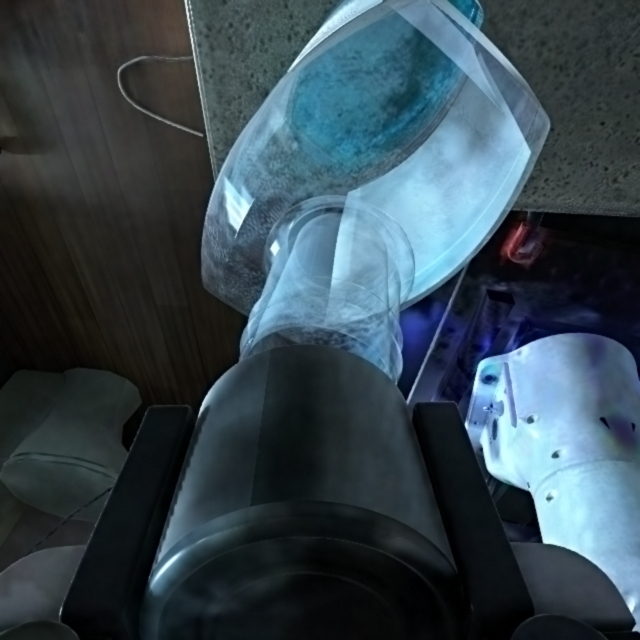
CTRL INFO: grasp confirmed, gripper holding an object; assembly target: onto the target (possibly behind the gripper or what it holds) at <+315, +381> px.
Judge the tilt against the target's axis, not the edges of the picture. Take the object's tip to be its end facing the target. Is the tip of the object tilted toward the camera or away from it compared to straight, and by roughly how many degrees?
Away from the camera, 19°
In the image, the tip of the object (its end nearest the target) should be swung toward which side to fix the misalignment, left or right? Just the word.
right
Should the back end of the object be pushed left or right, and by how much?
Left, 6°
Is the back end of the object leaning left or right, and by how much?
Right, 6°
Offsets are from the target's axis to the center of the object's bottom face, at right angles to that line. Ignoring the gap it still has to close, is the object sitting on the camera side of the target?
No
